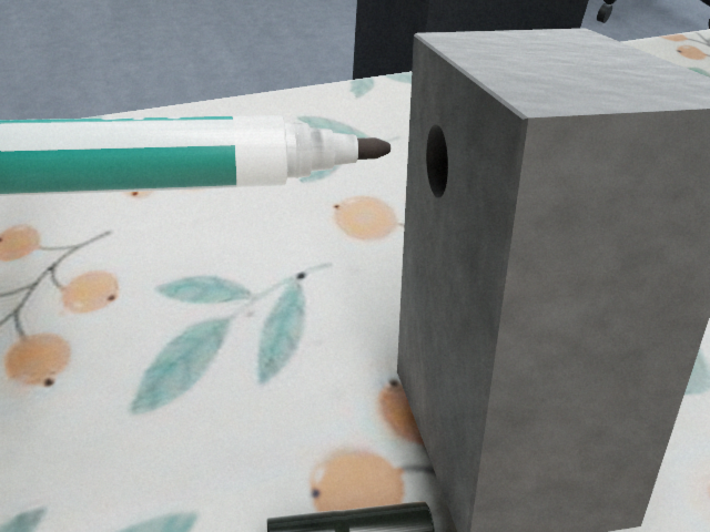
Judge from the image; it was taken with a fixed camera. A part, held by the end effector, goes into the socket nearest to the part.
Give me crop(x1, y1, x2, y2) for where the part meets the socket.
crop(190, 0, 560, 370)
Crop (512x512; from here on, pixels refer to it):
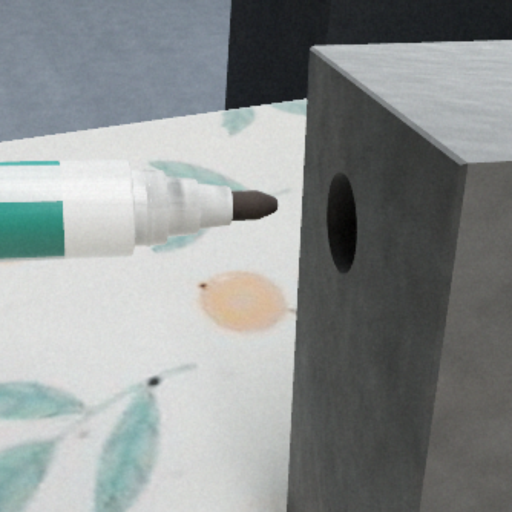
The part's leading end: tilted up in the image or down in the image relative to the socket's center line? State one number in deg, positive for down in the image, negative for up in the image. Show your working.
Leading end at (277, 204)
30 mm back along its center line: (104, 209)
If it were straight, that would be at (104, 214)
The difference has a component of 5.0 px up in the image
At about 6.03 px/mm, that's 5.0 / 6.03 = 0.8 mm
Its rear end leans asin(0.8 / 30) = 2° that way, so its leading end points down in the image
Answer: 2
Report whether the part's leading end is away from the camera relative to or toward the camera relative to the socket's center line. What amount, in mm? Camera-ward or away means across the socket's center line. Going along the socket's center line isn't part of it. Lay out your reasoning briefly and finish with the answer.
Leading end at (277, 204), socket at (341, 223)
Gap along the axis ≈ 11.2 mm
Pushed straight in, it lands at (339, 201)
Its miss has a component of 1.0 px away from the camera
Scale that way ≈ 1.66 px/mm
Offset = 1.0 / 1.66 = 0.6 mm
Answer: away, 0.6 mm
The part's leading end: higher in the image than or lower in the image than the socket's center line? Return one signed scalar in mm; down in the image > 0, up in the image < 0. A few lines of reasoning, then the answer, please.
Leading end at (277, 204), socket at (341, 223)
Gap along the axis ≈ 11.2 mm
Pushed straight in, it lands at (339, 201)
Its miss has a component of 22.6 px up in the image
Scale that way ≈ 5.75 px/mm
Offset = 22.6 / 5.75 = 3.9 mm
Answer: -3.9
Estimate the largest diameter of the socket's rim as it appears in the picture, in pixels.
103 px
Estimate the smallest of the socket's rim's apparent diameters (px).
30 px
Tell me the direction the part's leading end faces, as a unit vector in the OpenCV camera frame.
[0.98, -0.06, 0.19]
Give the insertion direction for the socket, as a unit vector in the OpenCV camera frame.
[0.98, -0.08, 0.16]
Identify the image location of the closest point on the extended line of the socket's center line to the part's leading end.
(279, 227)
